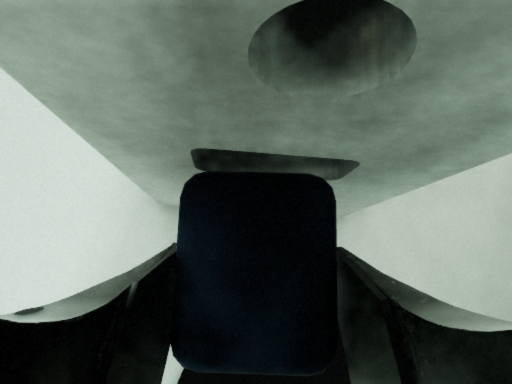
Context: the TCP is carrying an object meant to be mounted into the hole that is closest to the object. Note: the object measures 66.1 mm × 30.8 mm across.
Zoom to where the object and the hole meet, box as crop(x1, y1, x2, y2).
crop(100, 74, 410, 384)
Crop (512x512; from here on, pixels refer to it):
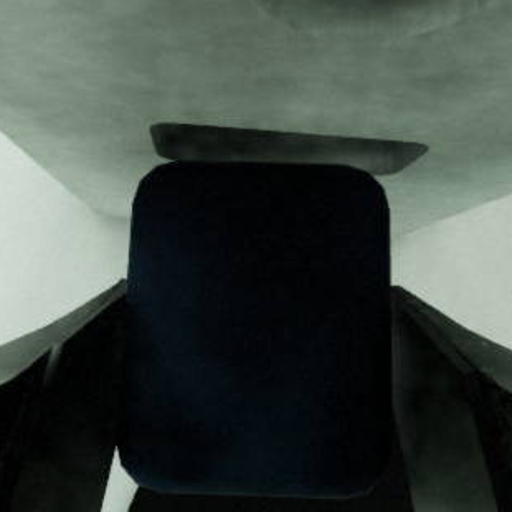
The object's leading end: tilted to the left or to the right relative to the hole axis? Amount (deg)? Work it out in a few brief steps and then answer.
Leading end at (262, 169)
50 mm back along its center line: (256, 356)
If it were straight, that would be at (252, 357)
The difference has a component of 3.7 px to the right
At about 3.86 px/mm, that's 3.7 / 3.86 = 1.0 mm
Its back end leans asin(1.0 / 50) = 1° that way, so its leading end points to the left
=> 1° left
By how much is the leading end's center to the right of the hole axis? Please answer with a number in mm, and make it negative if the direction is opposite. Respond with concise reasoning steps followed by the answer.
Leading end at (262, 169), hole at (285, 152)
Gap along the axis ≈ 1.6 mm
Pushed straight in, it lands at (262, 163)
Its miss has a component of 22.5 px to the left
Scale that way ≈ 3.75 px/mm
Offset = 22.5 / 3.75 = 6.0 mm
=> -6.0
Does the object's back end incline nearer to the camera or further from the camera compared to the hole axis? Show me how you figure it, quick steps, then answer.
If it were straight, the object would be seen about 75° from end-on
It's seen about 78° from end-on
Its back end leans 78 - 75 = 3° further from the camera, so its leading end points nearer to the camera
=> further
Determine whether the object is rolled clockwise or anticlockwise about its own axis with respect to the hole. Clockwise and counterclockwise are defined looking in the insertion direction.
anticlockwise
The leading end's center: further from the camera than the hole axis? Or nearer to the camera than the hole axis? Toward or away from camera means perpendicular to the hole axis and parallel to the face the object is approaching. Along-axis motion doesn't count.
further
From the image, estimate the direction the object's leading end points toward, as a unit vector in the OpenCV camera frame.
[0.03, -0.99, 0.17]
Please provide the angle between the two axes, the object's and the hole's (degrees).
3
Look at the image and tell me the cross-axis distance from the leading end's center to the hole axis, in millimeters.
13.0
